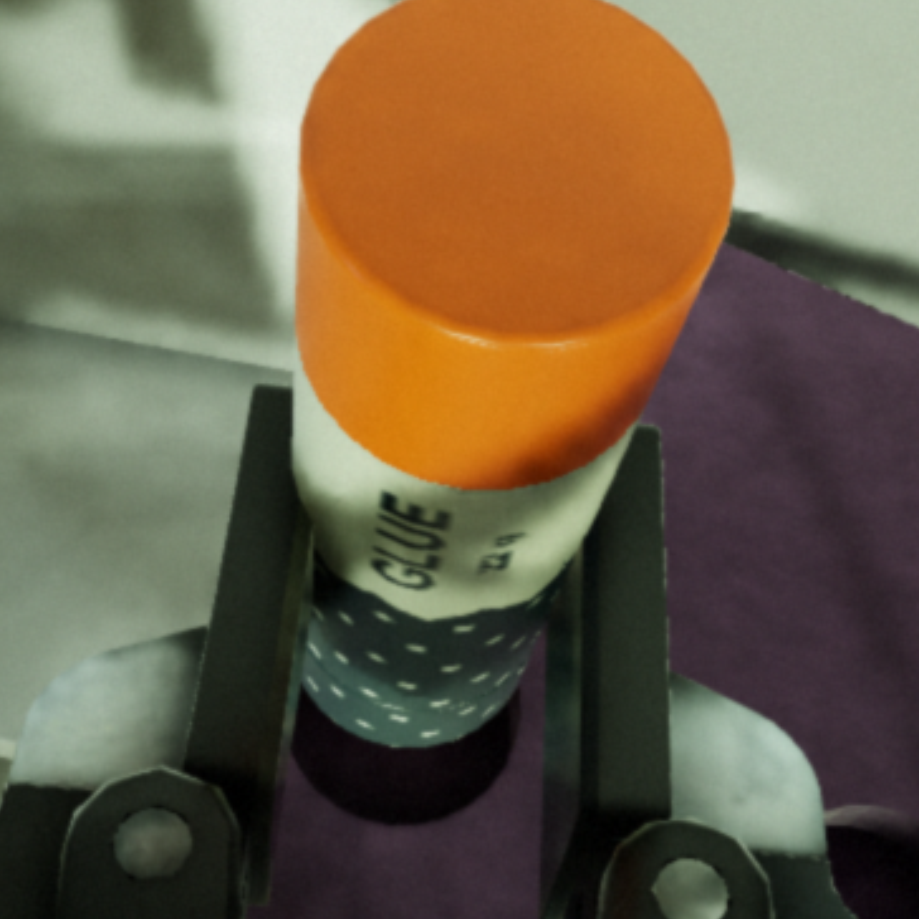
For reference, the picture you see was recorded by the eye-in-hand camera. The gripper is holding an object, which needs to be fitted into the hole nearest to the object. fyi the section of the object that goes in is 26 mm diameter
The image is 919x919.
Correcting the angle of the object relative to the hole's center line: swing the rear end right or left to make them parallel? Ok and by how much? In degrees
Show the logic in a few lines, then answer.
Leading end at [410, 628]
50 mm back along its center line: [444, 442]
If it were straight, that would be at [437, 449]
The difference has a component of 6.8 px right
At about 12.28 px/mm, that's 6.8 / 12.28 = 0.6 mm
Its rear end leans asin(0.6 / 50) = 1° that way, so its leading end points left
=> 1 degree left
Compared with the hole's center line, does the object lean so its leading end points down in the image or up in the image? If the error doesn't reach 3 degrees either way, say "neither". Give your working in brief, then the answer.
Leading end at [410, 628]
50 mm back along its center line: [444, 442]
If it were straight, that would be at [437, 449]
The difference has a component of 7.1 px up in the image
At about 11.35 px/mm, that's 7.1 / 11.35 = 0.6 mm
Its rear end leans asin(0.6 / 50) = 1° that way, so its leading end points down in the image
=> neither
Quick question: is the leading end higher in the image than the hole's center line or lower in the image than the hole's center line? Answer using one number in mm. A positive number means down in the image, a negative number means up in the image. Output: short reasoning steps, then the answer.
Leading end at [410, 628], hole at [402, 704]
Gap along the axis ≈ 17.3 mm
Pushed straight in, it lands at [403, 672]
Its miss has a component of 32.3 px up in the image
Scale that way ≈ 8.54 px/mm
Offset = 32.3 / 8.54 = 3.8 mm
=> -3.8
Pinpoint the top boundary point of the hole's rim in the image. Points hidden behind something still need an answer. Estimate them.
[405, 589]
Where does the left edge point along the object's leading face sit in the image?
[288, 624]
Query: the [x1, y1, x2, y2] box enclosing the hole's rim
[282, 590, 520, 825]
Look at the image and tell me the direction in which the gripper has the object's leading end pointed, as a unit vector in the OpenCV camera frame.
[-0.11, 0.45, 0.89]
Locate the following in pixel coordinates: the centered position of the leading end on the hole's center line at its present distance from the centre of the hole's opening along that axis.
[409, 663]
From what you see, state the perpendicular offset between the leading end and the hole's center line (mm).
3.8
